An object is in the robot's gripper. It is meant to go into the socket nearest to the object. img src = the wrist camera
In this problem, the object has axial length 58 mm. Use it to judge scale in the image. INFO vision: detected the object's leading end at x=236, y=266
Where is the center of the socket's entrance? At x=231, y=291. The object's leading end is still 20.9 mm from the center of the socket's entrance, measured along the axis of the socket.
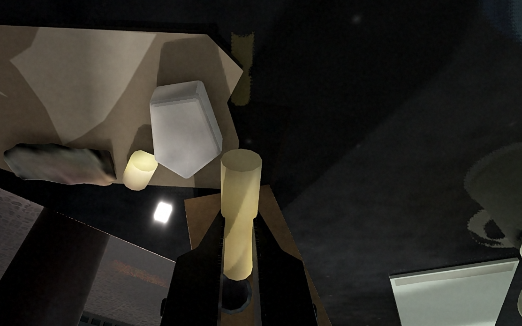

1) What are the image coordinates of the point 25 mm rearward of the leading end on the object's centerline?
x=238, y=227
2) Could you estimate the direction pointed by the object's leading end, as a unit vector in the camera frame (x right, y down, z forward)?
[-0.01, 0.83, 0.56]
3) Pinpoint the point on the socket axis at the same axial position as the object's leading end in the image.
x=231, y=272
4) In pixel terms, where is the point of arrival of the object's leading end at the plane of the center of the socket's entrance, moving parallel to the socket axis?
x=235, y=286
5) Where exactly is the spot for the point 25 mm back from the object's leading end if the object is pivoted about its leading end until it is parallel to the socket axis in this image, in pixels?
x=238, y=237
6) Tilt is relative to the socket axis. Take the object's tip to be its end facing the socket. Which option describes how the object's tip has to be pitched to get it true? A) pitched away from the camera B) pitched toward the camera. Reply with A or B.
A
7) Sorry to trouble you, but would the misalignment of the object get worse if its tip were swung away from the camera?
No
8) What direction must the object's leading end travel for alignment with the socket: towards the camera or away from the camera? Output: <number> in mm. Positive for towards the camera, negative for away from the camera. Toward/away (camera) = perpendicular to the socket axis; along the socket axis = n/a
+3.0
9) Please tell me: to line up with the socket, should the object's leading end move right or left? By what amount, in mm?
2.1 mm left
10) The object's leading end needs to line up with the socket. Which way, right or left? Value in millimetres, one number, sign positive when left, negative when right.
+2.1
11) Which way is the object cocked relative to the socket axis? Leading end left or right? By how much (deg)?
1° right
